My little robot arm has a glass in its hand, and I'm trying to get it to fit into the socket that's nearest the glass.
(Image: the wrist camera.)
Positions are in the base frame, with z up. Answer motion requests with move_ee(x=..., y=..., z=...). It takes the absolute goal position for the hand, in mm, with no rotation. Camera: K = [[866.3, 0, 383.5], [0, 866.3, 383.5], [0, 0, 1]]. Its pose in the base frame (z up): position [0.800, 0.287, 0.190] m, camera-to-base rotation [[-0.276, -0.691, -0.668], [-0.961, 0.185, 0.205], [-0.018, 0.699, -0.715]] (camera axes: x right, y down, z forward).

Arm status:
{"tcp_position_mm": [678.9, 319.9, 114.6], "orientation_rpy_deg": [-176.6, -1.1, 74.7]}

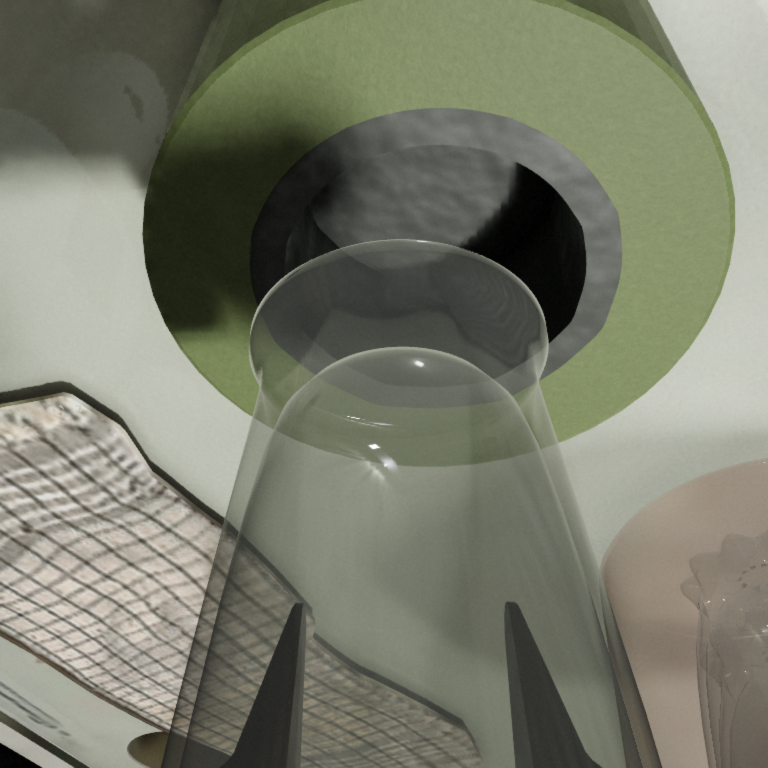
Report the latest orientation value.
[-176.6, -1.1, 74.7]

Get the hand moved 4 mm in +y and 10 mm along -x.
move_ee(x=668.9, y=323.9, z=114.6)
